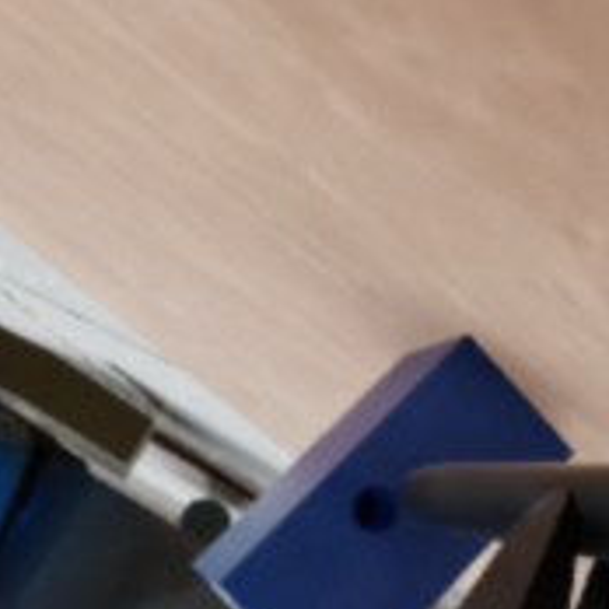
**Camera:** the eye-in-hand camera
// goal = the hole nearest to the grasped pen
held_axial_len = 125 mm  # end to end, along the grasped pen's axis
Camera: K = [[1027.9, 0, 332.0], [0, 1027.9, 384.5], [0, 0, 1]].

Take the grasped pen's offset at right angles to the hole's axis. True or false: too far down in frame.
False

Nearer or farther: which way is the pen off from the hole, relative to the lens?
Farther

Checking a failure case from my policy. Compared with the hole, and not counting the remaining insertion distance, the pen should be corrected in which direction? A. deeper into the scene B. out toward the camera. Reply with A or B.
B

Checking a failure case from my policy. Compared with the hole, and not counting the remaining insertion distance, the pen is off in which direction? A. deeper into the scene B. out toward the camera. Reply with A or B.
A
